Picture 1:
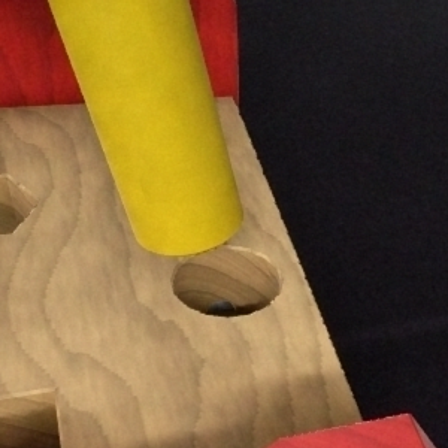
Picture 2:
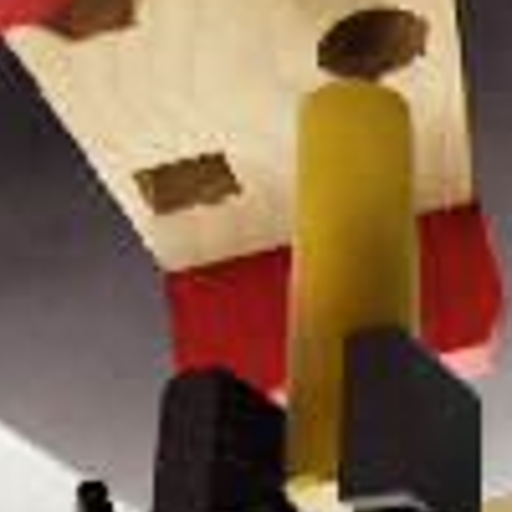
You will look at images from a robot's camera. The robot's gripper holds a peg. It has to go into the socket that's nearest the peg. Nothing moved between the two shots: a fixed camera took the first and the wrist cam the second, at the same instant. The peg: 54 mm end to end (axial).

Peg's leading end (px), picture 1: [191, 227]
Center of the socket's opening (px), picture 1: [227, 280]
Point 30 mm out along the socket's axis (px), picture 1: [221, 108]
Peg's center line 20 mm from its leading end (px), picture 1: [152, 103]
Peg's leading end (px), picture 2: [354, 109]
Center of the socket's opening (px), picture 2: [373, 45]
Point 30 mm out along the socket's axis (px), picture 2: [421, 232]
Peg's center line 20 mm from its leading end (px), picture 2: [354, 238]
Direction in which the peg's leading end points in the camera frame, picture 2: [0.05, -0.86, 0.52]
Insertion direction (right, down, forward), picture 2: [-0.14, -0.87, 0.48]
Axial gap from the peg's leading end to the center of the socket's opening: 10.2 mm
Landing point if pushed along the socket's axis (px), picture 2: [339, 49]
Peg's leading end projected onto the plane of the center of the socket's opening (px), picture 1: [195, 280]
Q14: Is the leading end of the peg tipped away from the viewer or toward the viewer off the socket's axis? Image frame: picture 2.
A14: Away
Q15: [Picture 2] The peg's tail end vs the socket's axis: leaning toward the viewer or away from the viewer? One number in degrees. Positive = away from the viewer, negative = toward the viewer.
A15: -5
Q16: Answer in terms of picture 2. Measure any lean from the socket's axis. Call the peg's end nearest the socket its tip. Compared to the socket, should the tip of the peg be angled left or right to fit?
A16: Left.
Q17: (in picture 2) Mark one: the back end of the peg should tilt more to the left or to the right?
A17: right
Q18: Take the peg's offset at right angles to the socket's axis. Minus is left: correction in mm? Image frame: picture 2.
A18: 4.8 mm
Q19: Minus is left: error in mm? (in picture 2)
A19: -4.8 mm
